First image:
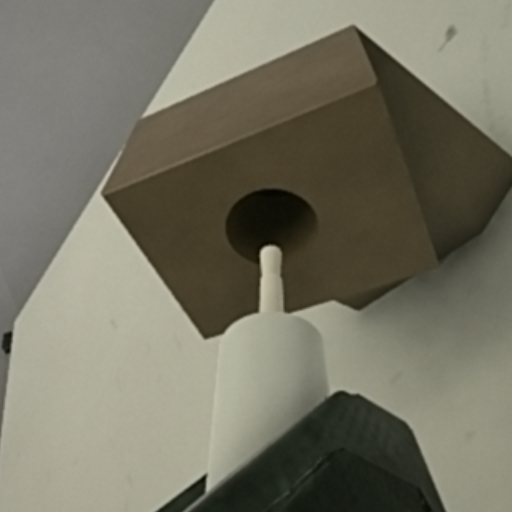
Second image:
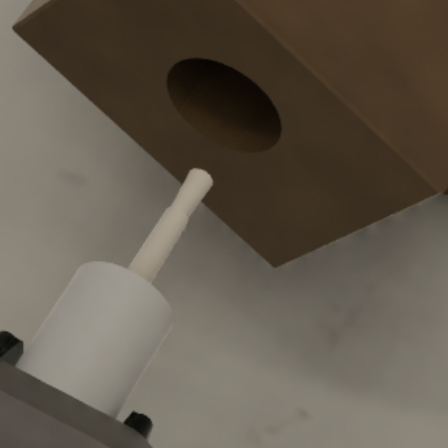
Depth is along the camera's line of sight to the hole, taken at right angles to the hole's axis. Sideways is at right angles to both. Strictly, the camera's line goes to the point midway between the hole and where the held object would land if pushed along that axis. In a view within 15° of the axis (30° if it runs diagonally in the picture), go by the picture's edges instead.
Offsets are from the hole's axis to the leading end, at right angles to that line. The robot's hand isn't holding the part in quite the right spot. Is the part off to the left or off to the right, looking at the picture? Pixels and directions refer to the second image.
It's off to the right.
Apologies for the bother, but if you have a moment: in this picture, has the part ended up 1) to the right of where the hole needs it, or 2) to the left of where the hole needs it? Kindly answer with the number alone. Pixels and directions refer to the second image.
1
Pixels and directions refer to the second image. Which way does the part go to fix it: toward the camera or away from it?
Away from the camera, 4 mm.
